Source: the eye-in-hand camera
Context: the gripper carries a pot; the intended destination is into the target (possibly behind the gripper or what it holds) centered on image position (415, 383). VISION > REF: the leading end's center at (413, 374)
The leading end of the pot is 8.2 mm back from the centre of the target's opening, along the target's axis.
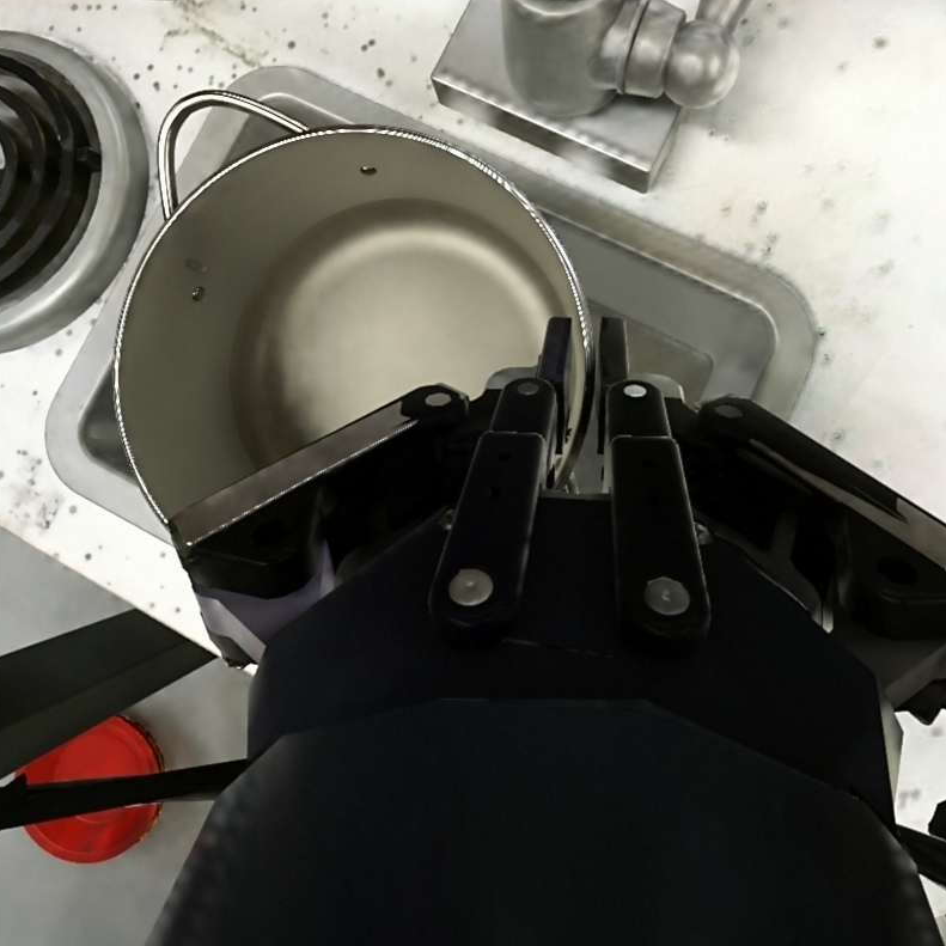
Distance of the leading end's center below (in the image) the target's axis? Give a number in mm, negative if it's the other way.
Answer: -2.9
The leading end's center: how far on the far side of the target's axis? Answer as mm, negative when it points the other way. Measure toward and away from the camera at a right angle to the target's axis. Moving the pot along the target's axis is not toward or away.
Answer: -0.5
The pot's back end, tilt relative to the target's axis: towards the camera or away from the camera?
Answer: Towards
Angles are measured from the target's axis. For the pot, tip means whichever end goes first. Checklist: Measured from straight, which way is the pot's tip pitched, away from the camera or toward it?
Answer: The tip is pitched 2° away from the camera.
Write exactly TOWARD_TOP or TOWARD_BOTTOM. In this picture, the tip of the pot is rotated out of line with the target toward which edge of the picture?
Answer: TOWARD_TOP
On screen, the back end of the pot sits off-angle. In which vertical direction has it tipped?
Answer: Down
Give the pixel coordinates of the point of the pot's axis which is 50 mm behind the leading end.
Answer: (362, 367)
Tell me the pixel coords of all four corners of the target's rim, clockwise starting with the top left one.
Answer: (261, 84), (790, 319), (597, 735), (66, 443)
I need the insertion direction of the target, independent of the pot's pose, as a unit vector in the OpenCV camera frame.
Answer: [0.08, 0.11, 0.99]
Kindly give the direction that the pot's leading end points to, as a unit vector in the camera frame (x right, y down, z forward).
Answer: [0.07, 0.04, 1.00]
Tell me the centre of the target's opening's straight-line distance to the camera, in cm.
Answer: 24.0 cm
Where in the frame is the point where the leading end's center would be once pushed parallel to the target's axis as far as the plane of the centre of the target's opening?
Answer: (419, 376)
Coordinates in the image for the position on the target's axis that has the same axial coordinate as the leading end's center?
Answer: (409, 381)
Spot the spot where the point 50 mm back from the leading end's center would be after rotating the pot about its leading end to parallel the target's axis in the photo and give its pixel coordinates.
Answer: (362, 354)
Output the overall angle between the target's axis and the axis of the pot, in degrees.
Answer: 4°
